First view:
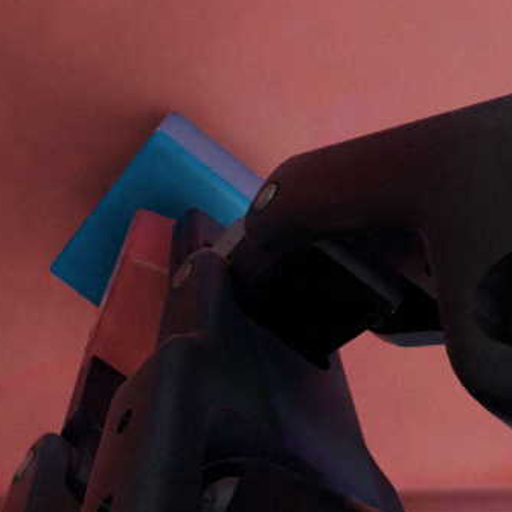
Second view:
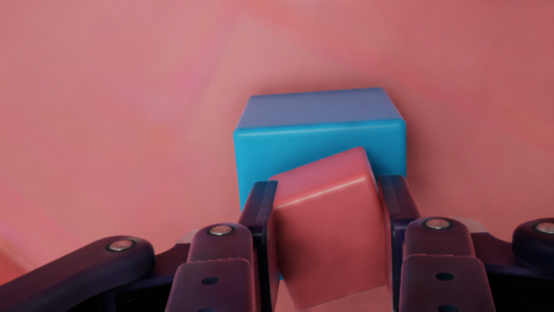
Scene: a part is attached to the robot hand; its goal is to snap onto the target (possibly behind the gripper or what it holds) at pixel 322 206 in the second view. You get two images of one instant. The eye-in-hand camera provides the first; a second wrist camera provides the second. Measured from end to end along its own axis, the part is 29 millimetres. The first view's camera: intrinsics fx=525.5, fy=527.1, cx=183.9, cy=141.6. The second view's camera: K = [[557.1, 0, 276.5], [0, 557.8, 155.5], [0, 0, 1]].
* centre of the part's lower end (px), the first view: (171, 274)
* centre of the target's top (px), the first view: (174, 260)
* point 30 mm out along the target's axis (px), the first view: (160, 316)
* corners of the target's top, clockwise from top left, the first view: (156, 129), (308, 248), (190, 380), (46, 271)
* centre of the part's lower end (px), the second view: (331, 205)
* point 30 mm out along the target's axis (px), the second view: (325, 255)
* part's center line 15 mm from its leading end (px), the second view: (331, 224)
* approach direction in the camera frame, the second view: [0.05, -0.31, 0.95]
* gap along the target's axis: 2.6 mm
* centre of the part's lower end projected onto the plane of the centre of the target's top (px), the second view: (330, 202)
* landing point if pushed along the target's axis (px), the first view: (172, 270)
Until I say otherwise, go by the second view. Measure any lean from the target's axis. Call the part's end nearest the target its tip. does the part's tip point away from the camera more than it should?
yes
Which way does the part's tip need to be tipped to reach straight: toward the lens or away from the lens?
Toward the lens, by 4.3°.
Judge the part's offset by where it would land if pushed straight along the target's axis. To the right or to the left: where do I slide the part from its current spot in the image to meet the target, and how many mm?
To the left, 2.5 mm
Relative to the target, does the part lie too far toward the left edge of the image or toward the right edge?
It lies too far toward the right edge.
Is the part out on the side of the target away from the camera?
No
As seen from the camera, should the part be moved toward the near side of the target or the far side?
far
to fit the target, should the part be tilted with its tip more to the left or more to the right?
left
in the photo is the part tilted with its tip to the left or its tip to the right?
right
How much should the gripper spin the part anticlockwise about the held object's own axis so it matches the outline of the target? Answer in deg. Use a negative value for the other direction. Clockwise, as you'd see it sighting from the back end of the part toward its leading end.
-16.9
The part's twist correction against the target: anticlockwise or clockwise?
The twist correction is clockwise.
